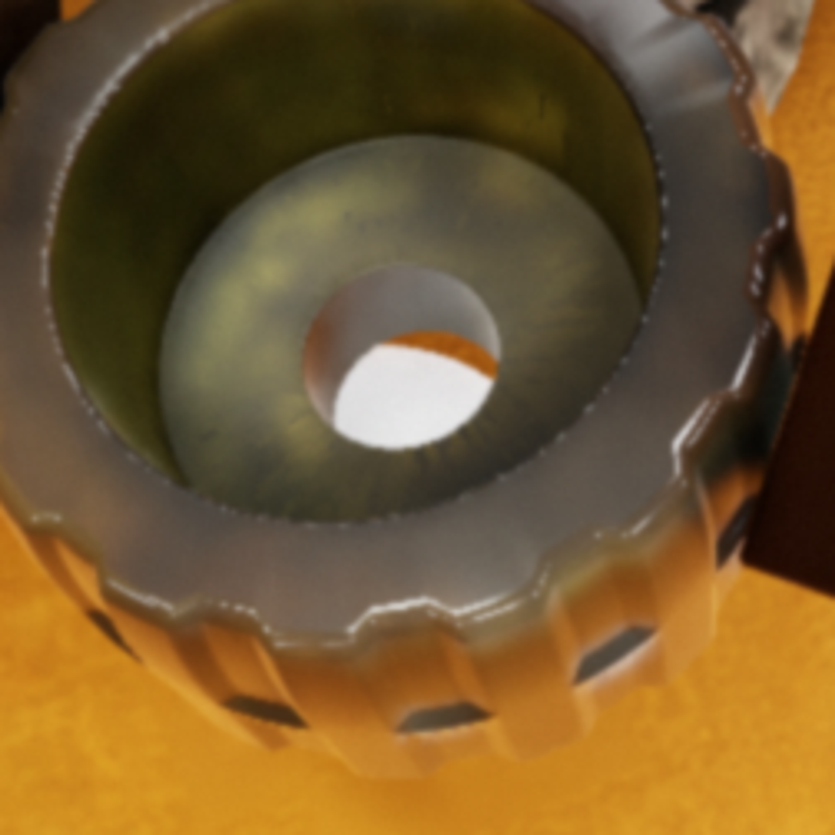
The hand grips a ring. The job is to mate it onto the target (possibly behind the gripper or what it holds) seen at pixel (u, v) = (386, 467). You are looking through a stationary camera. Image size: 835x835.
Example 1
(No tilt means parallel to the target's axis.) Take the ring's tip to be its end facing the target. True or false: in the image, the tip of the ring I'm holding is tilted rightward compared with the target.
True
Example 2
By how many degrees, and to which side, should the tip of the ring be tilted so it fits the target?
11° to the left
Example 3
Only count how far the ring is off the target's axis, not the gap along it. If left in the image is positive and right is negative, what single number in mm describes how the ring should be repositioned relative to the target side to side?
+3.0 mm
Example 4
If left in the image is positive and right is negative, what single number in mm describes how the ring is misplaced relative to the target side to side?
-3.0 mm
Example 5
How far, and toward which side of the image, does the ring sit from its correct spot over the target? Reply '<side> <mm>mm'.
right 3.0mm
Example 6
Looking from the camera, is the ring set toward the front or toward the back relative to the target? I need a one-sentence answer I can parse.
It is set toward the back.
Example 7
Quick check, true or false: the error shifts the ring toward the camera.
False
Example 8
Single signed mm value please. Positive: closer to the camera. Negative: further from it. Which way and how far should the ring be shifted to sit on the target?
1.5
